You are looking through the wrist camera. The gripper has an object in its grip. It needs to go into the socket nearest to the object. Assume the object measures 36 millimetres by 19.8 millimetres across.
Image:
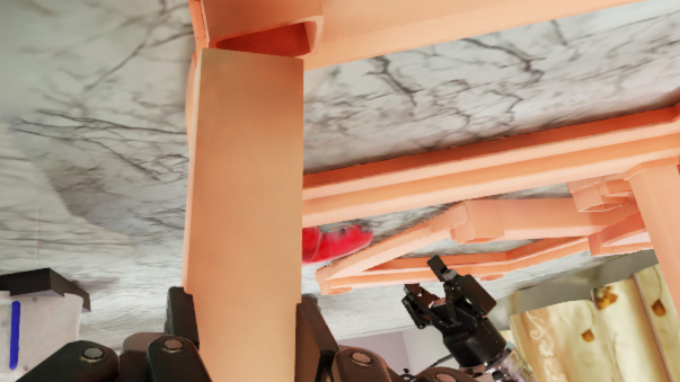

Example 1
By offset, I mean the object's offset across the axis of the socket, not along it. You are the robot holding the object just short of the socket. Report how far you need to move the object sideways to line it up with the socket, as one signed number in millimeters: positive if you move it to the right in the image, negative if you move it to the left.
+7.6 mm
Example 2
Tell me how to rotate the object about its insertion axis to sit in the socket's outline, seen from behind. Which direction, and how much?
Counterclockwise, 13.7 degrees
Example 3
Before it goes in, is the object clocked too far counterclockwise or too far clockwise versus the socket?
clockwise
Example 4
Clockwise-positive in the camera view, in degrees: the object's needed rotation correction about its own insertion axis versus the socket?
-13.7°
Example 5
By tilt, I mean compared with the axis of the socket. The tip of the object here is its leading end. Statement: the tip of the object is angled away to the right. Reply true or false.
true
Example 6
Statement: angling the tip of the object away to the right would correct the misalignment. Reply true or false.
false
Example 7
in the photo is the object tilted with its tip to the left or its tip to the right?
right
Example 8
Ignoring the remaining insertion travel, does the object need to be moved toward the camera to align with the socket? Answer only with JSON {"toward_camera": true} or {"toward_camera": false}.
{"toward_camera": false}
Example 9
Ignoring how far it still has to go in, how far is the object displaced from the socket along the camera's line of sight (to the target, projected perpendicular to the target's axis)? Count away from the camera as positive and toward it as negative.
-3.9 mm
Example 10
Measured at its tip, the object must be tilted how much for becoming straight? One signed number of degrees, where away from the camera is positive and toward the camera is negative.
-3.6°
